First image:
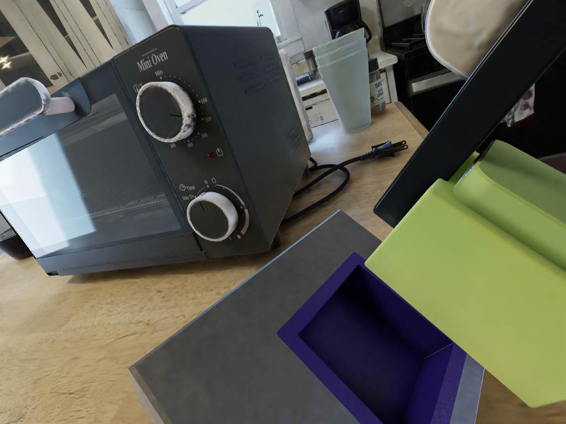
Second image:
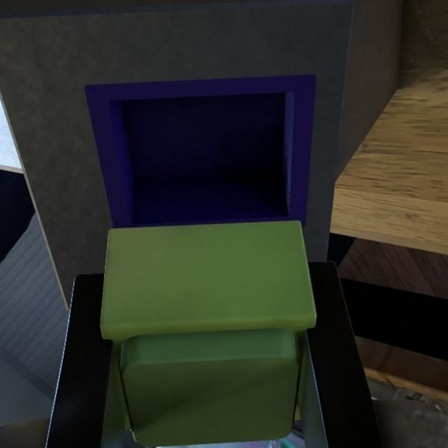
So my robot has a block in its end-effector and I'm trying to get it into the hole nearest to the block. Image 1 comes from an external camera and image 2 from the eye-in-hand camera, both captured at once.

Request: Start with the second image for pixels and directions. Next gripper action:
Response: It's lined up and straight, so push it straight in.
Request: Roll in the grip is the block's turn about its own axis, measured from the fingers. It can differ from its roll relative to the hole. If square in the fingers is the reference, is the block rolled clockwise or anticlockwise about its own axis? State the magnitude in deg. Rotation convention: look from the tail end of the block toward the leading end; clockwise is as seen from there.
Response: 0°
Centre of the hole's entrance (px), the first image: (381, 339)
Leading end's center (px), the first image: (457, 279)
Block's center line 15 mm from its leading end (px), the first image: (519, 234)
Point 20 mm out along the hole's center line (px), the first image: (425, 306)
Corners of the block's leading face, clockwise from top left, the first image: (415, 207), (536, 292), (532, 410), (362, 264)
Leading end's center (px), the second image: (207, 282)
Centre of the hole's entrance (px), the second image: (206, 163)
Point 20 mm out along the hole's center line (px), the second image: (208, 235)
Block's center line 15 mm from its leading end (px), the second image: (210, 355)
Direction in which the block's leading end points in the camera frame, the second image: [-0.06, -0.68, 0.73]
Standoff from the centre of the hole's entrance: 31.1 mm
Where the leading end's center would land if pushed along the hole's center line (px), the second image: (204, 163)
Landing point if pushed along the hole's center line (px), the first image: (380, 337)
